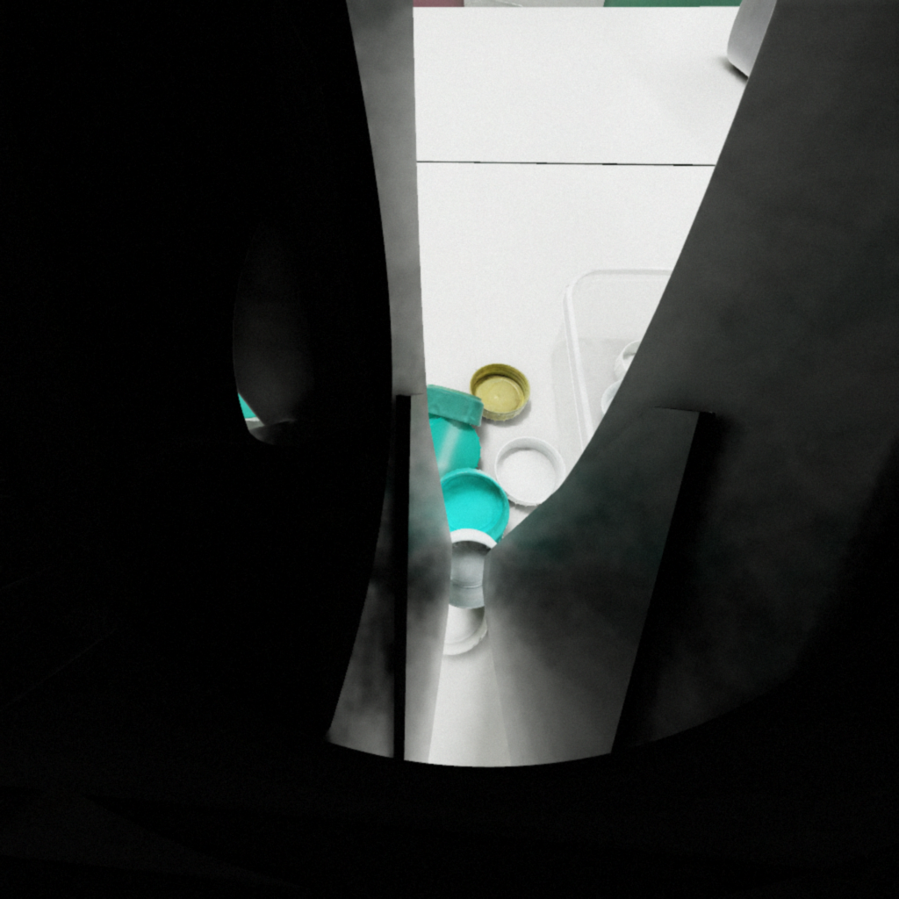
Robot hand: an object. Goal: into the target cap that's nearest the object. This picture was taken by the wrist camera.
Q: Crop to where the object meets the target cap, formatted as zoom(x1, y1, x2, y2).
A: zoom(360, 420, 560, 620)
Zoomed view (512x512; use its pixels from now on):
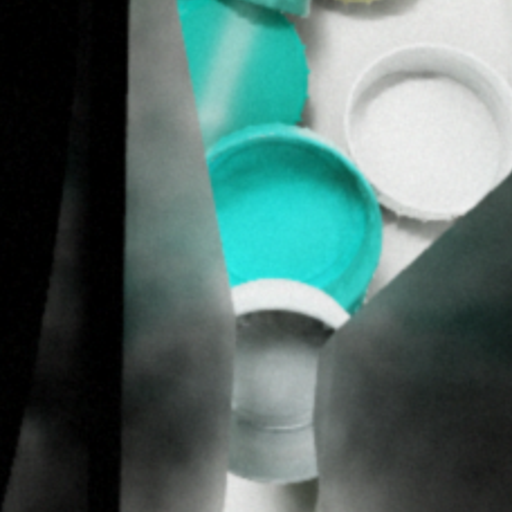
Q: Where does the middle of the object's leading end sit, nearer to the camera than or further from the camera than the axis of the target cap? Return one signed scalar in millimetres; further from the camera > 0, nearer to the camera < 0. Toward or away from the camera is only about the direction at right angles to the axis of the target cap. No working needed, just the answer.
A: +5.0
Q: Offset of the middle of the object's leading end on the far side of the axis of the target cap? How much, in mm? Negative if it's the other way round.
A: +5.0
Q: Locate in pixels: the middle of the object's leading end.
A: [275, 353]
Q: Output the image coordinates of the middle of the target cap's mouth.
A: [274, 238]
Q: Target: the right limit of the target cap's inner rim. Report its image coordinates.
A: [379, 239]
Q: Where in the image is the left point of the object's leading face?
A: [188, 351]
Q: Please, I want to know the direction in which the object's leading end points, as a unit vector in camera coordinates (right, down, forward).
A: [0.07, -0.21, 0.98]
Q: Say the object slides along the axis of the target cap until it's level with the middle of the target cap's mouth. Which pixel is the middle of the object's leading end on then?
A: [275, 262]
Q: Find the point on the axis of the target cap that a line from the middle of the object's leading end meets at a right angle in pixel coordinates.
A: [274, 323]
